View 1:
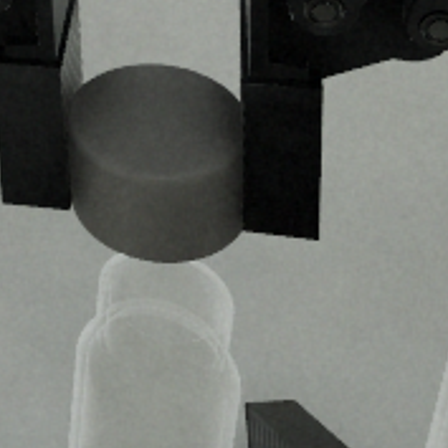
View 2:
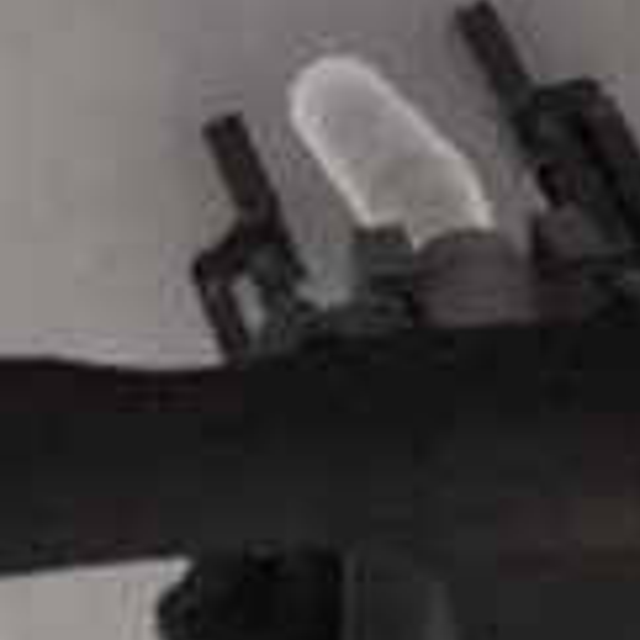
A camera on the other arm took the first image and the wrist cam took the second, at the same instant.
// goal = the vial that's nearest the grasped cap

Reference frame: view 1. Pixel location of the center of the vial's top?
x=165, y=285

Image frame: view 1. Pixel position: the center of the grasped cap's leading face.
x=158, y=199

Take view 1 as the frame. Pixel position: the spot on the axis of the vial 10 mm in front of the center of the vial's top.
x=172, y=221

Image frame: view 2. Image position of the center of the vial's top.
x=445, y=229

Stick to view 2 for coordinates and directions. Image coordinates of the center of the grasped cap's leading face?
x=462, y=286

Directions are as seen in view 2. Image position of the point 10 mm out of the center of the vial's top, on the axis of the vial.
x=464, y=250

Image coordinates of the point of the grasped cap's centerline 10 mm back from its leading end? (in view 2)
x=476, y=315

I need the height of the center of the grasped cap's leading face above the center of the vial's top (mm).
16 mm

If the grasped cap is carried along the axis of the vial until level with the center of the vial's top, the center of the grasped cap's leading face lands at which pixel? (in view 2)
x=433, y=250

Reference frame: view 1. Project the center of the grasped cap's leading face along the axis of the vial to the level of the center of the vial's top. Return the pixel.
x=148, y=303

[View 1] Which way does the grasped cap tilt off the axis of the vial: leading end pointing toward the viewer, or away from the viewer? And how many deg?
away, 2.8 deg

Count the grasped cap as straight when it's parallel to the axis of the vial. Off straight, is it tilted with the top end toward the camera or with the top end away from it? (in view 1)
Top toward

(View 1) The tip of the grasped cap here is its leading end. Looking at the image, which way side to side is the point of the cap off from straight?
Right

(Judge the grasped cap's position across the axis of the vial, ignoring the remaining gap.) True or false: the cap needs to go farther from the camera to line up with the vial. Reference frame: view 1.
True
